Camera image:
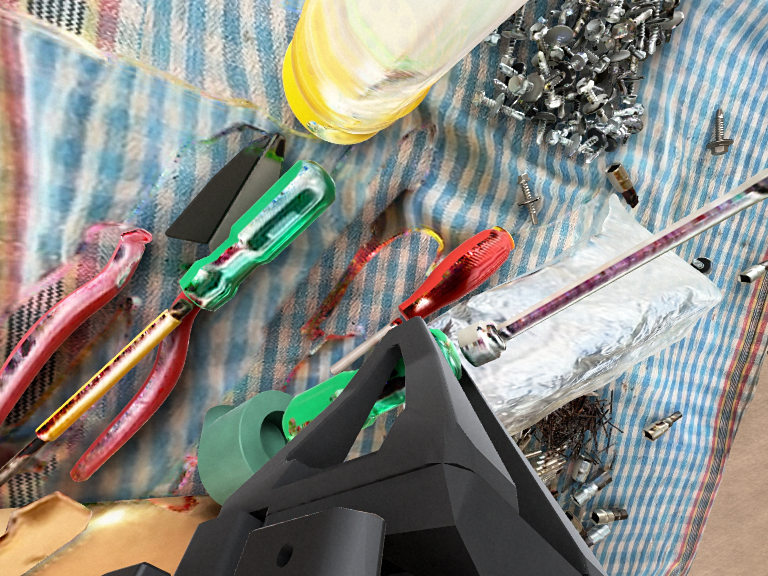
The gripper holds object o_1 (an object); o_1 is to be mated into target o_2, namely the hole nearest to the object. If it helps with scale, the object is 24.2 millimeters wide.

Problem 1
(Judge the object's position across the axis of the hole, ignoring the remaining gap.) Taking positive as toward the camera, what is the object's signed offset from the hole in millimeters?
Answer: +6 mm
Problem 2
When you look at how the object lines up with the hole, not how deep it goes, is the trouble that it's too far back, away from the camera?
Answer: No
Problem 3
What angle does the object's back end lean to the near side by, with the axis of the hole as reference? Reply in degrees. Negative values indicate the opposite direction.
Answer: 1
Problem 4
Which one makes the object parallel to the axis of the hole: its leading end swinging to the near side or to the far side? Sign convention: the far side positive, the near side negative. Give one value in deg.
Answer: -1
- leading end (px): x=298, y=428
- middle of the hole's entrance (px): x=282, y=437
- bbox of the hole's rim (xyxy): [260, 410, 303, 466]
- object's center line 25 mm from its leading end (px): x=339, y=406
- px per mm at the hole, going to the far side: 1.7
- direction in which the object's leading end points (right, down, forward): [-0.75, 0.50, 0.43]
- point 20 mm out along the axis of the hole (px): x=313, y=421
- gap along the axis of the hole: 16 mm
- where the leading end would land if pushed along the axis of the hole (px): x=273, y=440
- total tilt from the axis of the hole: 1 degree
